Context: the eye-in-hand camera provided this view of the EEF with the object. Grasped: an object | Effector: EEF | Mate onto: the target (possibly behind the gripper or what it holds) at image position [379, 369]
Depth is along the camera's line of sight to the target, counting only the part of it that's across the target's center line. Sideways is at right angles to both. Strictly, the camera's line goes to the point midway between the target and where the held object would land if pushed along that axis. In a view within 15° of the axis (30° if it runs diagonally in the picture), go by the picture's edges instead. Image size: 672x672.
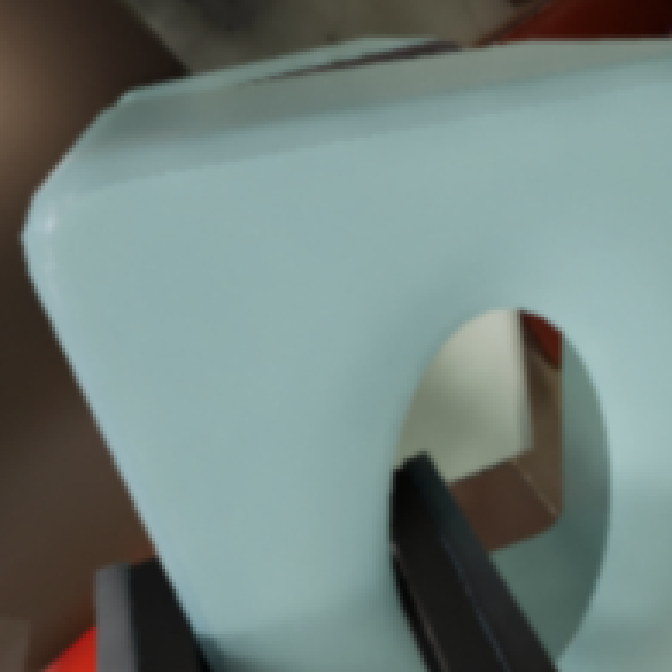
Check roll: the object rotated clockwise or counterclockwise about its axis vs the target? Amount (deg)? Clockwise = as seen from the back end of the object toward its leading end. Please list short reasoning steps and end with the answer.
Across its leading end, its midline runs from (190, 445) to (567, 332)
Matched to the target, that would run from (195, 456) to (567, 321)
So it's rolled about 4° clockwise
Final answer: Clockwise, 4°

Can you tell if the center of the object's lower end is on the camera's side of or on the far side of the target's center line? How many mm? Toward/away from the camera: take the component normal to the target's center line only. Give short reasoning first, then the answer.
Leading end at (395, 384), target at (379, 369)
Gap along the axis ≈ 3.8 mm
Pushed straight on, it lands at (391, 378)
Its miss has a component of 13.7 px away from the camera
Scale that way ≈ 2.97 px/mm
Offset = 13.7 / 2.97 = 4.6 mm
Final answer: Far side, 4.6 mm

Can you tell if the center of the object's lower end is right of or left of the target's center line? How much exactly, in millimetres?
Right, 1.3 mm

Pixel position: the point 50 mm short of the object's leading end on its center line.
(472, 489)

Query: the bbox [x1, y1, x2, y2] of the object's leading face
[64, 34, 568, 646]

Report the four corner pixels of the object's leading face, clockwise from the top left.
(64, 111), (566, 34), (568, 527), (267, 646)

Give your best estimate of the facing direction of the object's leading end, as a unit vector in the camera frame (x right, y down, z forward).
[-0.34, -0.39, 0.86]

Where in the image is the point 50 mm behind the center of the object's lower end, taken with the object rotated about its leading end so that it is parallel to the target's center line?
(472, 491)

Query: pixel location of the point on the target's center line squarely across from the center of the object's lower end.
(383, 375)
